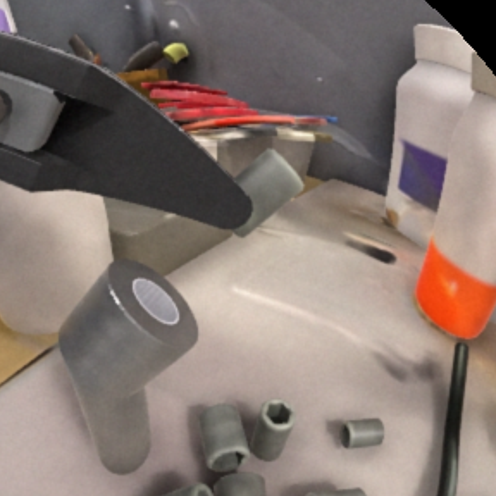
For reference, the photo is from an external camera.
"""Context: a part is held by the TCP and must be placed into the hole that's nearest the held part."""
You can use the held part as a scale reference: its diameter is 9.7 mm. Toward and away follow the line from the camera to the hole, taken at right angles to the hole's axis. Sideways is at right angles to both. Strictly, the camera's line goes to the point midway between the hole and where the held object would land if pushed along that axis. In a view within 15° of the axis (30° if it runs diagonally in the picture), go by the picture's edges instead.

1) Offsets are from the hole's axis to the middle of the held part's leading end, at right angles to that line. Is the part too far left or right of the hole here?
left

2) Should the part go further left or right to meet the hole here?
right

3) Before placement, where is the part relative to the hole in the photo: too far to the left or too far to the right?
It's too far to the left.

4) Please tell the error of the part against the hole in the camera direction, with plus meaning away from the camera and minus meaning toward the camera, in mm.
-2 mm

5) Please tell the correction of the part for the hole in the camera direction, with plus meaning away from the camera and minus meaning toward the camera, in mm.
+2 mm

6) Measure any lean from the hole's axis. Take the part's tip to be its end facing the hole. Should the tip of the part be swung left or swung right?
It should be swung right.

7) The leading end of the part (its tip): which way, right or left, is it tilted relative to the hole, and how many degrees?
Left, 4°

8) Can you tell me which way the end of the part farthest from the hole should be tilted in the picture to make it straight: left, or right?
Left
